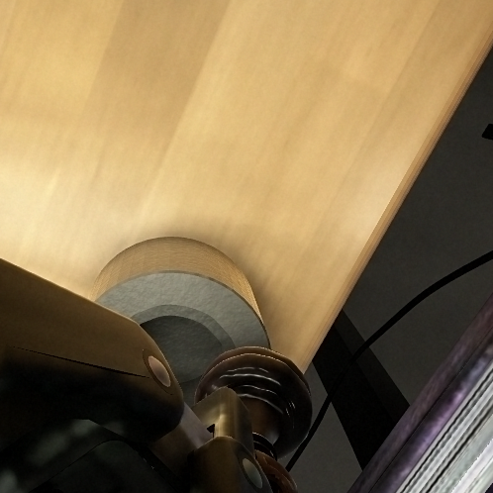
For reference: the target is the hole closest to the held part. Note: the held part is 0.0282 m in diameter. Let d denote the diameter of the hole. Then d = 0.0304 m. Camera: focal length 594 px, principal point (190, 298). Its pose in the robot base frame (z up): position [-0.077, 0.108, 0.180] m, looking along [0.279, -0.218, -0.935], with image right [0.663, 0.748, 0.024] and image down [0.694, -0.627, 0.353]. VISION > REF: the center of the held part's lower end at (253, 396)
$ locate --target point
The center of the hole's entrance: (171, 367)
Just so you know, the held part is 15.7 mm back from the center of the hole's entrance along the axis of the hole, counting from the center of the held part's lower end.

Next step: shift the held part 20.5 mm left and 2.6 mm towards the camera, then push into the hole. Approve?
Not yet. Swing the held part's rear end 10° right and 3° away from the camera, pivoting on its leading end. Then make that move, and guide it straight in.
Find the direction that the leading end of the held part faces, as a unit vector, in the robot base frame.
[0.15, 0.11, -0.98]
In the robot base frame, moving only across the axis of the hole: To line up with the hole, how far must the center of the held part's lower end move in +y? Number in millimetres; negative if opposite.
-15.3
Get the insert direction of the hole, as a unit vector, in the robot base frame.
[0.00, 0.00, -1.00]
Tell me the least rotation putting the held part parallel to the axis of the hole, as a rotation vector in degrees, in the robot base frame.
[-6, 8, 0]
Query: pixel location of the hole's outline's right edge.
(227, 361)
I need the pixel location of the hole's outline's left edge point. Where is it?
(115, 373)
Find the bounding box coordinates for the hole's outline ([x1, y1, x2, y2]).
[115, 315, 226, 415]
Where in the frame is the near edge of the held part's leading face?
(249, 344)
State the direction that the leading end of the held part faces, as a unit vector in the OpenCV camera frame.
[0.15, -0.31, 0.94]
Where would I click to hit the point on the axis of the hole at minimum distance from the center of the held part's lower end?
(170, 396)
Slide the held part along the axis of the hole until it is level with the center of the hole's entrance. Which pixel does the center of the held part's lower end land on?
(246, 367)
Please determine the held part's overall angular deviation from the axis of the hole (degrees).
10°
